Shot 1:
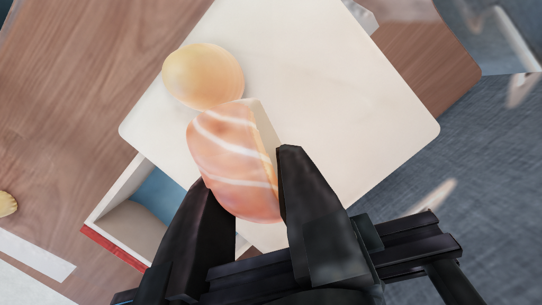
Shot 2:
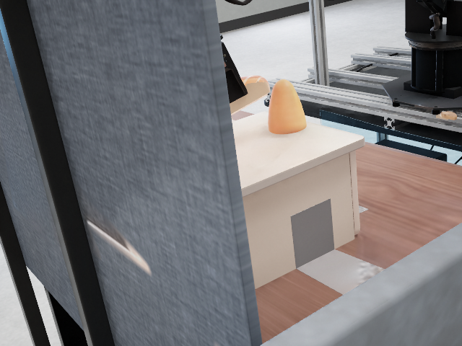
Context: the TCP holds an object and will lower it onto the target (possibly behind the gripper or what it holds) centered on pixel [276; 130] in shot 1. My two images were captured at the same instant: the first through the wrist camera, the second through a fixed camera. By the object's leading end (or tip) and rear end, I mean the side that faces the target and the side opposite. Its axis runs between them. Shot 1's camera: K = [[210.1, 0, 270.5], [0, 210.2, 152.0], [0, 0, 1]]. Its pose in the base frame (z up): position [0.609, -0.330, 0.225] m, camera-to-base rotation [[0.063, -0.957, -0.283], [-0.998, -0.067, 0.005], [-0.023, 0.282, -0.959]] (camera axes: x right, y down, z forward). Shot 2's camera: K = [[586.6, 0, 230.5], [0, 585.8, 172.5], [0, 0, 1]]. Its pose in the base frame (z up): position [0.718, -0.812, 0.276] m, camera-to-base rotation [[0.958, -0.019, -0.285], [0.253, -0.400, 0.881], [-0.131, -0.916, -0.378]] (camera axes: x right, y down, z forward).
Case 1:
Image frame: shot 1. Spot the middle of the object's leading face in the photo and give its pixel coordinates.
(254,149)
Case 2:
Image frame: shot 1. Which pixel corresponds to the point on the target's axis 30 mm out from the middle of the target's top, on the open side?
(276,142)
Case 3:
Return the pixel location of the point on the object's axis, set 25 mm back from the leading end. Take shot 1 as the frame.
(239,191)
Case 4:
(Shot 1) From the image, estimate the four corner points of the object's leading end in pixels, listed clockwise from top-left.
(198,112), (256,90), (301,181), (252,189)
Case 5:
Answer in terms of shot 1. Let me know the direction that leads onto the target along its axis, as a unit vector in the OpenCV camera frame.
[0.02, -0.28, 0.96]
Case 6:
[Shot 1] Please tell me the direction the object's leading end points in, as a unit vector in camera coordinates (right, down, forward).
[0.17, -0.64, 0.75]
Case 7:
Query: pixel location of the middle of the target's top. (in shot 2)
(251,143)
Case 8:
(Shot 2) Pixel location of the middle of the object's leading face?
(245,107)
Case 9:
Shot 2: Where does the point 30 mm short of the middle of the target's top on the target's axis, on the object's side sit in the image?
(247,112)
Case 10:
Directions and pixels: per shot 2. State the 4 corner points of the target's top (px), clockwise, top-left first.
(143,150), (265,109), (367,136), (230,192)
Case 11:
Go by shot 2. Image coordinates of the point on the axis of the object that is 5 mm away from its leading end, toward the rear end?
(242,102)
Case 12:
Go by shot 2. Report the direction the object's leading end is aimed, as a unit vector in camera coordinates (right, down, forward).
[0.49, 0.87, 0.12]
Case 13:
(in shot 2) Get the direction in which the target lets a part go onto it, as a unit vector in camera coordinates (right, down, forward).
[0.13, 0.92, 0.38]
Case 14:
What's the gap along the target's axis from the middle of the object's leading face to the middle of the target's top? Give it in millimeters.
31 mm
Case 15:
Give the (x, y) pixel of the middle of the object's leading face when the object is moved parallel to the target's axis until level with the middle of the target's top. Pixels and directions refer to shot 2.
(249,139)
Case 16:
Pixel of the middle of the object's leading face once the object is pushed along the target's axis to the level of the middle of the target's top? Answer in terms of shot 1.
(259,136)
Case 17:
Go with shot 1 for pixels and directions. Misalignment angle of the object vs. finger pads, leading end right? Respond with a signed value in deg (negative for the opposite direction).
13
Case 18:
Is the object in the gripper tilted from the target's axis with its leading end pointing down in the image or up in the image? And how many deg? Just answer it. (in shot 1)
Up, 24°
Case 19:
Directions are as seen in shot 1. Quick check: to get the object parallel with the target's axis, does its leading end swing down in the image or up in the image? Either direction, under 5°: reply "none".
Down
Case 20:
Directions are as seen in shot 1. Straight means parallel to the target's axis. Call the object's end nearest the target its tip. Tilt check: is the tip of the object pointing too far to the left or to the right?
right
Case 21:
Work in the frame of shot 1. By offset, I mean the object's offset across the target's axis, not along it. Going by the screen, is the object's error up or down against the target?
The error is down on the screen.
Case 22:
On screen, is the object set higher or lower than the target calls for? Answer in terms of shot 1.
lower
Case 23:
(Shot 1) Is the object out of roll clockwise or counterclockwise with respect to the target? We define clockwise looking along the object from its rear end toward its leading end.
Clockwise
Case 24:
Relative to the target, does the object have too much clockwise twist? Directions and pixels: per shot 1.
Yes.
